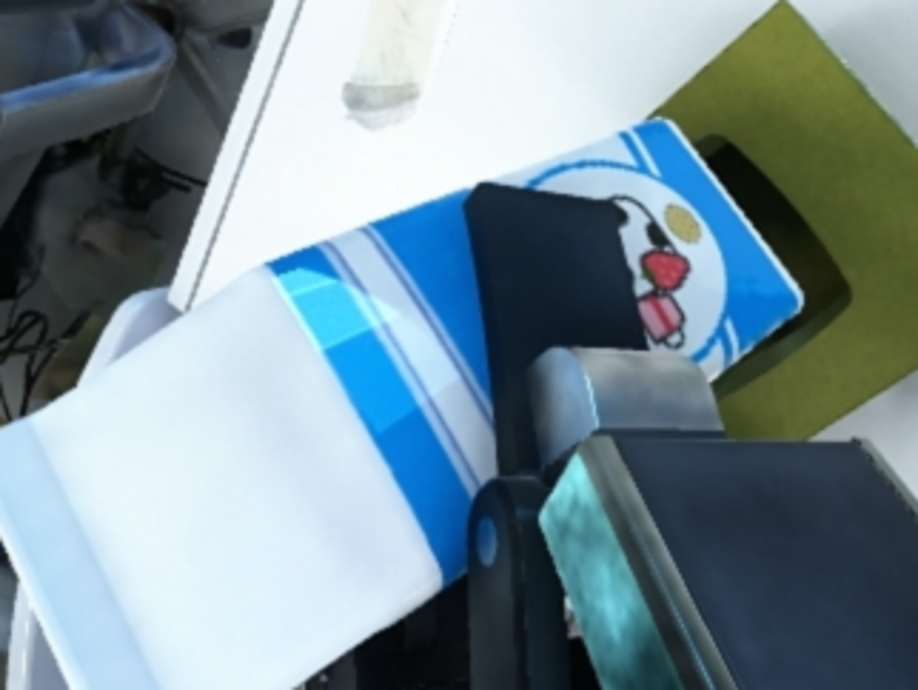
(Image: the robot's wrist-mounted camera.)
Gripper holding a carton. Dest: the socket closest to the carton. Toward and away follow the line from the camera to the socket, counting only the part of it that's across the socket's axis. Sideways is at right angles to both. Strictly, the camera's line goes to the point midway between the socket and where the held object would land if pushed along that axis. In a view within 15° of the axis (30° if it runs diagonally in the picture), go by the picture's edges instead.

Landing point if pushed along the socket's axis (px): (690, 248)
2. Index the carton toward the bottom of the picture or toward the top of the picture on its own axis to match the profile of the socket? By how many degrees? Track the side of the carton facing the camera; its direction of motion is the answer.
0.5 degrees up
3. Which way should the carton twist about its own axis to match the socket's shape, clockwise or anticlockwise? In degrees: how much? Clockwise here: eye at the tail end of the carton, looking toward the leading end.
0.5 degrees anticlockwise
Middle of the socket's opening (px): (704, 273)
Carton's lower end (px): (673, 256)
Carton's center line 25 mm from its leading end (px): (582, 308)
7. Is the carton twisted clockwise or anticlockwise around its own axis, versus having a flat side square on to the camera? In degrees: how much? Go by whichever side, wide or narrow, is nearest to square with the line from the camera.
8.0 degrees anticlockwise
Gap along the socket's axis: 12.7 mm
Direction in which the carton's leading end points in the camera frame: [0.69, -0.29, 0.66]
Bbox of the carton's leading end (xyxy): [562, 109, 814, 388]
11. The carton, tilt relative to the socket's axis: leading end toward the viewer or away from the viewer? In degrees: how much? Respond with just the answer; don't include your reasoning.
25.2 degrees toward
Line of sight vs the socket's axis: 16.0 degrees
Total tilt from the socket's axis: 25.2 degrees
